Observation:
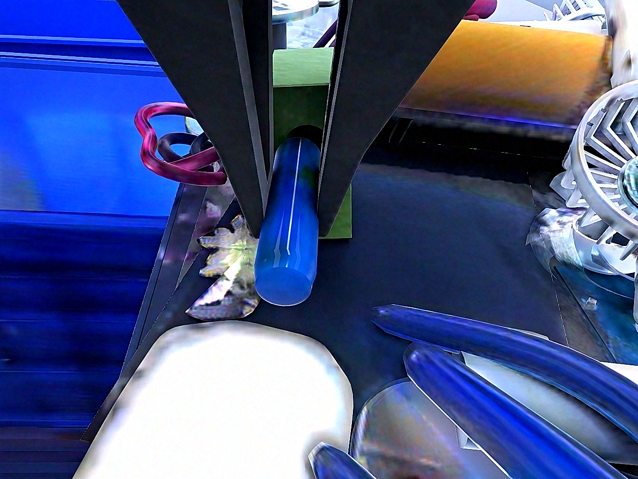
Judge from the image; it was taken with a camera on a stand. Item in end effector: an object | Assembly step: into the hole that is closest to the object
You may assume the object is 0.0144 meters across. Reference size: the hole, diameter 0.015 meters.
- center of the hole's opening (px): (307, 147)
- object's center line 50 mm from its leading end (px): (286, 267)
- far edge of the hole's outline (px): (305, 169)
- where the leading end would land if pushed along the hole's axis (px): (299, 152)
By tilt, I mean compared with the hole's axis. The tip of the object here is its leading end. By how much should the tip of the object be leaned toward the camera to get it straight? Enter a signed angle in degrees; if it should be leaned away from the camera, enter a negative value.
-4°
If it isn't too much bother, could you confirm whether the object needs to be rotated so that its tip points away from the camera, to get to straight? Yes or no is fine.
Yes
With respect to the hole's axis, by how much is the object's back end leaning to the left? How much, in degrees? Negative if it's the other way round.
0
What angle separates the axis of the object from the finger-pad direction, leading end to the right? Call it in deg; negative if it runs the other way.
0
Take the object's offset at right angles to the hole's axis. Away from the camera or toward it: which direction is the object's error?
Away from the camera.
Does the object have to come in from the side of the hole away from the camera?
Yes
